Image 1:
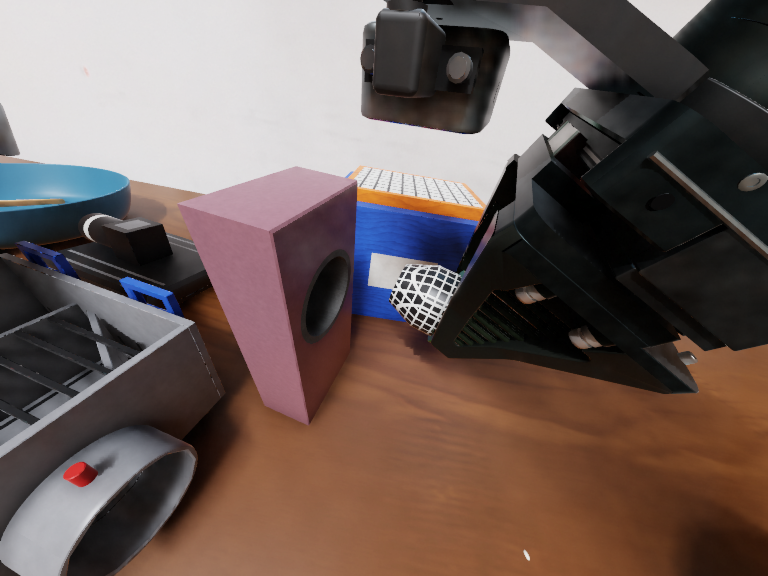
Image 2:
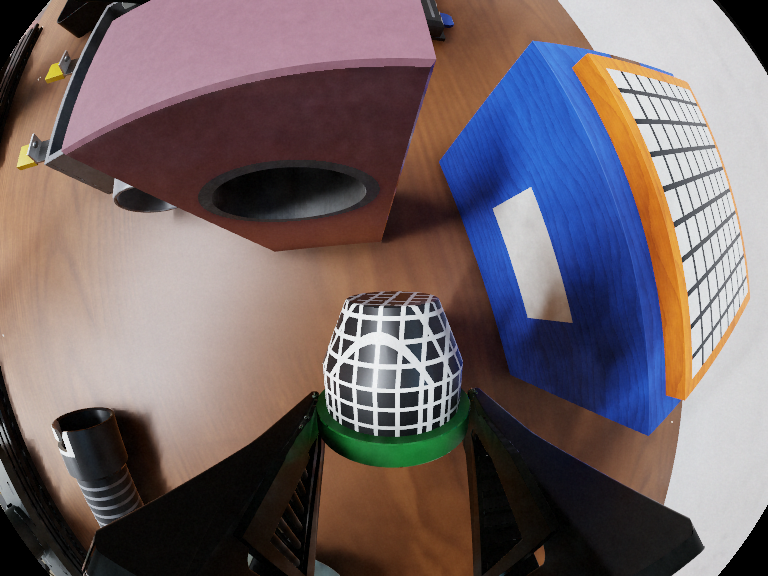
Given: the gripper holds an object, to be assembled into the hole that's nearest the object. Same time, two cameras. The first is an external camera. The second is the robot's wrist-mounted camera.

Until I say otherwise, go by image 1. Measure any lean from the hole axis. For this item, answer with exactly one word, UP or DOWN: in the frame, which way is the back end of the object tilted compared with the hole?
DOWN

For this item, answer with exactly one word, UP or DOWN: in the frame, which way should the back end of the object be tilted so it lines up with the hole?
UP

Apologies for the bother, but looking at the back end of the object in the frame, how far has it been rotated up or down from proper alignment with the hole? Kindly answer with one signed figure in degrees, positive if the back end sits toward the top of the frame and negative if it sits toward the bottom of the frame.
-9°

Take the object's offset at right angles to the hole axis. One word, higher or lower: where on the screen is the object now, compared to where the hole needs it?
higher

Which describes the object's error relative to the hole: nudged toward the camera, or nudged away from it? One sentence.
It's nudged away from the camera.

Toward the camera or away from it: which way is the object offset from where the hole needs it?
Away

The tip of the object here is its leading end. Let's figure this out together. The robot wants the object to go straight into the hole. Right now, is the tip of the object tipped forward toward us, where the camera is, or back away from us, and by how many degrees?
Forward toward us, 3 degrees.

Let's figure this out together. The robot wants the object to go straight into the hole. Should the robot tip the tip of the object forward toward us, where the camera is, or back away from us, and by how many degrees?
Back away from us, 3 degrees.
